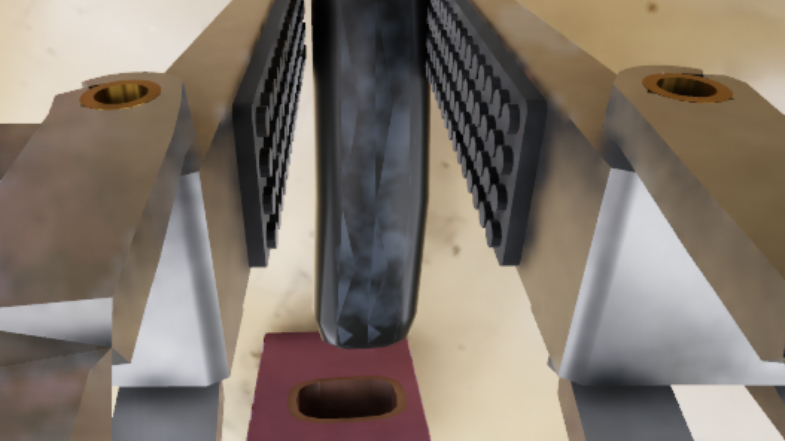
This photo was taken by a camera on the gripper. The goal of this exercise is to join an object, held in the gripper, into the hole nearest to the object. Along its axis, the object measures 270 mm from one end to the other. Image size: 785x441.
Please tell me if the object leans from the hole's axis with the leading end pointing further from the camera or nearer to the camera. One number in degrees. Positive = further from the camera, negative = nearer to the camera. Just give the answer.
+5
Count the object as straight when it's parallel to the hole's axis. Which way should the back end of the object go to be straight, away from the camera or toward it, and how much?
Away from the camera, 5 degrees.
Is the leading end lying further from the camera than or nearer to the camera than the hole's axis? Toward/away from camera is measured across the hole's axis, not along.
nearer
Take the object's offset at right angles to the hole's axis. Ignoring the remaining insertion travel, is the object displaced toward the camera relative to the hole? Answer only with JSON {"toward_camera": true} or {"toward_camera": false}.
{"toward_camera": true}
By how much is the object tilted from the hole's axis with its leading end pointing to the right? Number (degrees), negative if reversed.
-1
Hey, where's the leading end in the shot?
(363, 338)
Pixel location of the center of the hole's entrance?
(346, 398)
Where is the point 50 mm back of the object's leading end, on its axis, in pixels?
(365, 155)
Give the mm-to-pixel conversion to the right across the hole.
3.7
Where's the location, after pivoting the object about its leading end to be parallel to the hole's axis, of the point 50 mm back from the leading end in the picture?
(362, 149)
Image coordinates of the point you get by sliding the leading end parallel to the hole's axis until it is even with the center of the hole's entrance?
(364, 406)
